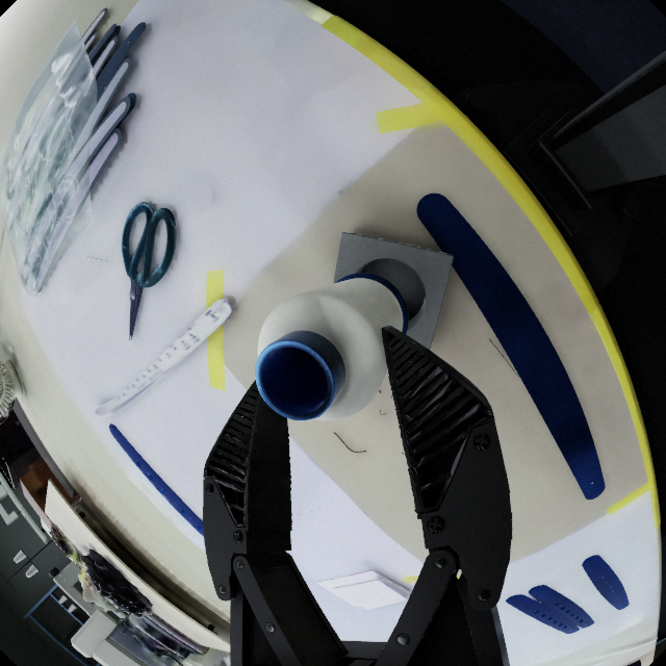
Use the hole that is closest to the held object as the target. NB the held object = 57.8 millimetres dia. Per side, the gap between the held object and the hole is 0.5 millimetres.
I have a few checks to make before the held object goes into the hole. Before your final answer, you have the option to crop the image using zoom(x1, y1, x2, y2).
zoom(230, 230, 490, 490)
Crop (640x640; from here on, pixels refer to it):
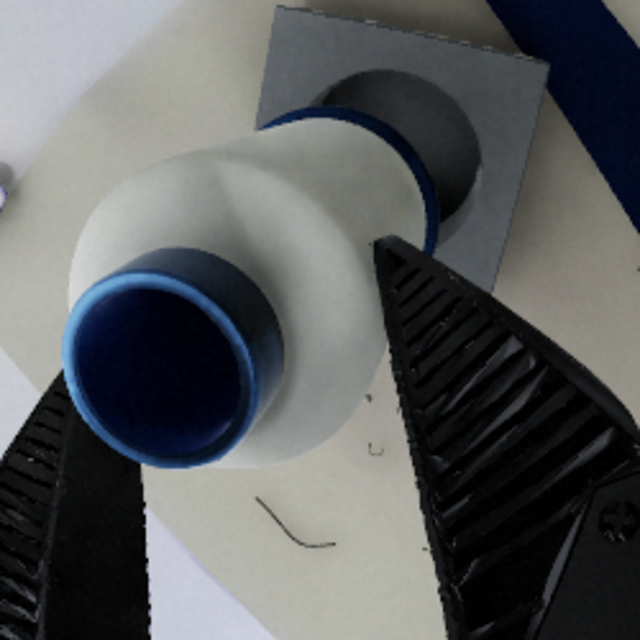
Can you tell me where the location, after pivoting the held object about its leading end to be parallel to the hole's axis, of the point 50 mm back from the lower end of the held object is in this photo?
x=287, y=274
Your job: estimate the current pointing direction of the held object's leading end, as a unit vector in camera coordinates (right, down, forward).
[0.30, -0.23, 0.93]
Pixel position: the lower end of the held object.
x=329, y=215
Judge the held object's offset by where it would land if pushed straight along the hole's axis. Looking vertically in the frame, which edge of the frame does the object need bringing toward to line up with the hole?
The top edge
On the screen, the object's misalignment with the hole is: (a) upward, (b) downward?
(b) downward
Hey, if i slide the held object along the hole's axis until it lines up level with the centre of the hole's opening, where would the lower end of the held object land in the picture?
x=348, y=188
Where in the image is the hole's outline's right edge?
x=481, y=173
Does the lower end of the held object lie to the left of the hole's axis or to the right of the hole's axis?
Left
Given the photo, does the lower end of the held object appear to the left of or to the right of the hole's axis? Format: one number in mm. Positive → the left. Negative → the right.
10.7
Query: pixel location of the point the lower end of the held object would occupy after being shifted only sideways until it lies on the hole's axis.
x=370, y=191
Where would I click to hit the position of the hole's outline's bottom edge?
x=380, y=261
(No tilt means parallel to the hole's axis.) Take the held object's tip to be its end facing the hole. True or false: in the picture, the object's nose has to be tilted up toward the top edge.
True
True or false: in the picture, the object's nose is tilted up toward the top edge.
False
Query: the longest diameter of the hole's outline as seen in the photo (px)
195 px
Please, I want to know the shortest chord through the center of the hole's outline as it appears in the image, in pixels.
189 px
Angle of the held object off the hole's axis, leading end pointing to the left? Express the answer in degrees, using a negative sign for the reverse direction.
-2.3
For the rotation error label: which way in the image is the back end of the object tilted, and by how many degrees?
Left, 2.3°
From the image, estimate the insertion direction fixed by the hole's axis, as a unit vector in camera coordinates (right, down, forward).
[0.26, -0.28, 0.92]
